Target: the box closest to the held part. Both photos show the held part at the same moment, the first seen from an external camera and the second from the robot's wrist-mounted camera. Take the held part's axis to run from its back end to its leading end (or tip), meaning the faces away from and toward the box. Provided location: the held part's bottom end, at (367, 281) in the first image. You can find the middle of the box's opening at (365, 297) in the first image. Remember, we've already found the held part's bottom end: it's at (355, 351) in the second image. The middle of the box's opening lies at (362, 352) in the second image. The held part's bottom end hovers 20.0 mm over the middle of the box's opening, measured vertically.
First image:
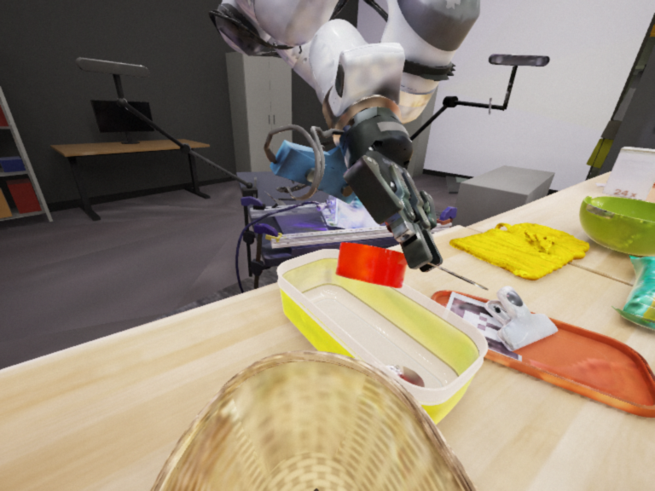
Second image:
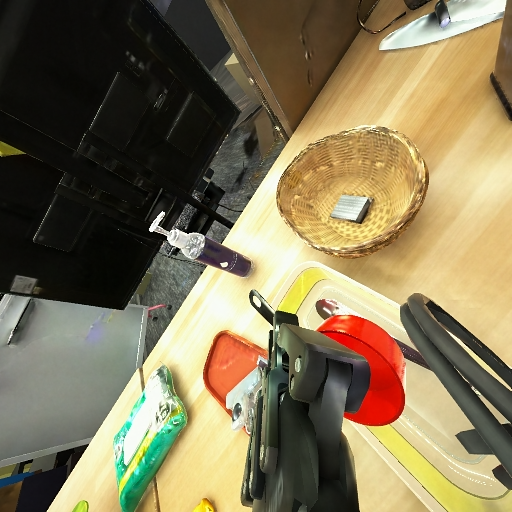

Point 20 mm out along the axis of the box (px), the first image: (367, 281)
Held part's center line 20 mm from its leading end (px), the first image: (371, 263)
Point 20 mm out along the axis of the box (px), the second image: (356, 352)
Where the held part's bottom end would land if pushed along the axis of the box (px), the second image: (361, 351)
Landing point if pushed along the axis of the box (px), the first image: (365, 297)
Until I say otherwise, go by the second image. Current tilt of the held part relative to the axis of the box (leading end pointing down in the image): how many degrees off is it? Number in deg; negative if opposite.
-29.8
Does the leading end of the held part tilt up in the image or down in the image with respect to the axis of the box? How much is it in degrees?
29.8° up
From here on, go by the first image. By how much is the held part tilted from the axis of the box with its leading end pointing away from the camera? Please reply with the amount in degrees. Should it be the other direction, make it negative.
-30.2
